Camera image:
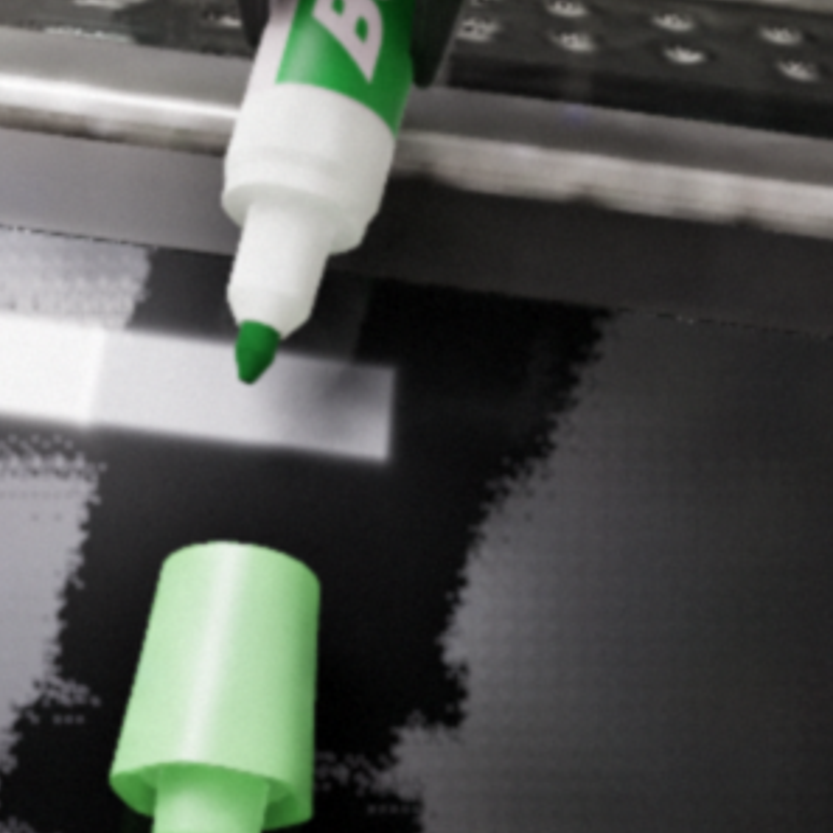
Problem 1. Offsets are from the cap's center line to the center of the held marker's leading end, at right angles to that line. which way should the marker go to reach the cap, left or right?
right
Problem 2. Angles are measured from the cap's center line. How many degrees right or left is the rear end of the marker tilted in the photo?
8° right.
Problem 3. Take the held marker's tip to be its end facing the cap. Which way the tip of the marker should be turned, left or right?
It should be turned to the right.
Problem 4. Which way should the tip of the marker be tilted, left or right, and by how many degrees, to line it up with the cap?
Right, 8 degrees
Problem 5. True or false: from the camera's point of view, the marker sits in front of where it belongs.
False
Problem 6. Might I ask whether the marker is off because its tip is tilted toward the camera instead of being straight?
No
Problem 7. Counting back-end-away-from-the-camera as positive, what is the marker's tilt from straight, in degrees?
-15 degrees
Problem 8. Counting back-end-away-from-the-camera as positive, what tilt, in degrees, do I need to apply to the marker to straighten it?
15 degrees
